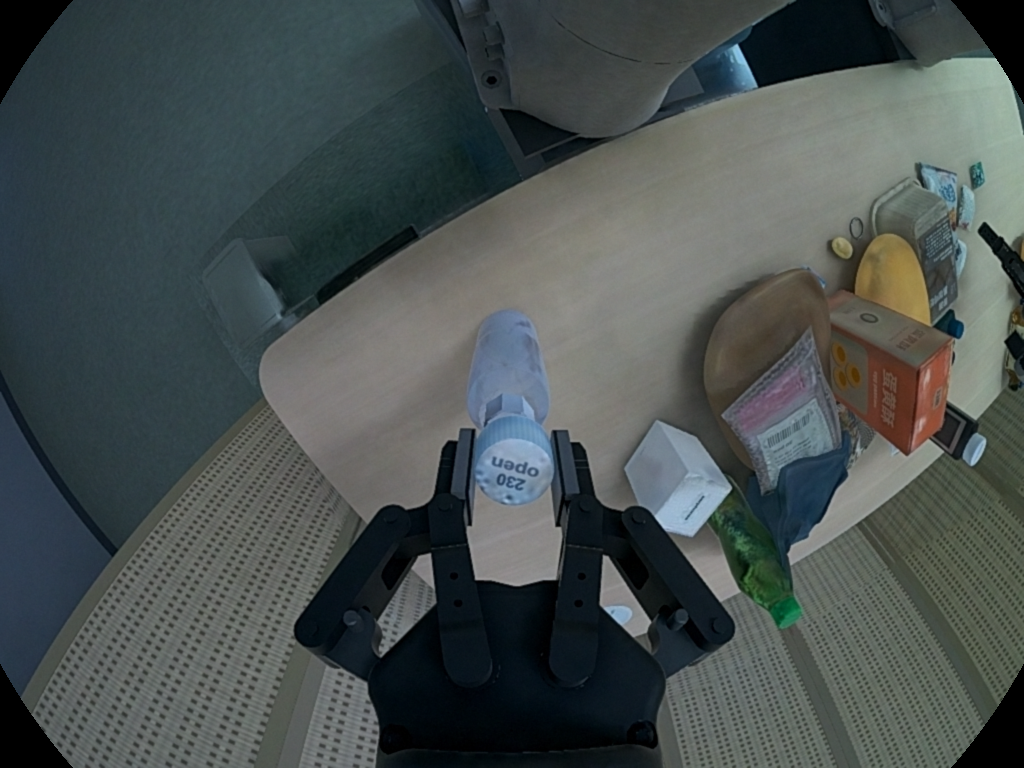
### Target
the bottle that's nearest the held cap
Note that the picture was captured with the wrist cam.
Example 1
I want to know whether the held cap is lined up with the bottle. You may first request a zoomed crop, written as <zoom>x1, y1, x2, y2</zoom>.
<zoom>450, 330, 630, 510</zoom>
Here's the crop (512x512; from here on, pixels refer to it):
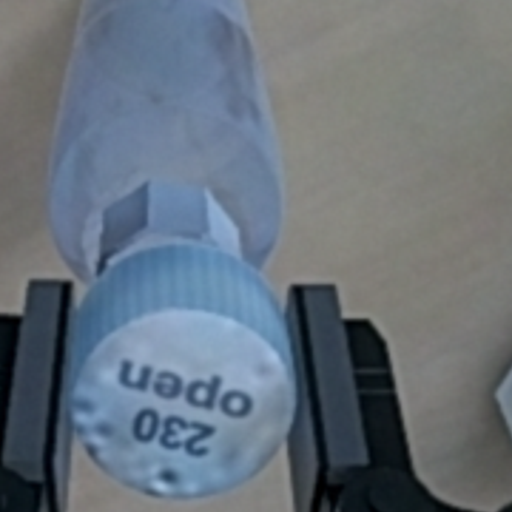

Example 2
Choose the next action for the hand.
Swing the held cap's rear end 7° farther from the camera, pivoting on its leading end. Shift the held cap 2 mm left and 8 mm farther from the camera. Then slide it straight on.
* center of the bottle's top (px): (166, 293)
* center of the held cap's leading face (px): (179, 338)
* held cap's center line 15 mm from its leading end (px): (181, 384)
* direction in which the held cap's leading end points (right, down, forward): [-0.02, -0.30, 0.95]
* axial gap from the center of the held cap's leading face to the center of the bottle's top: 27 mm
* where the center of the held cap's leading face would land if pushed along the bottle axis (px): (177, 255)
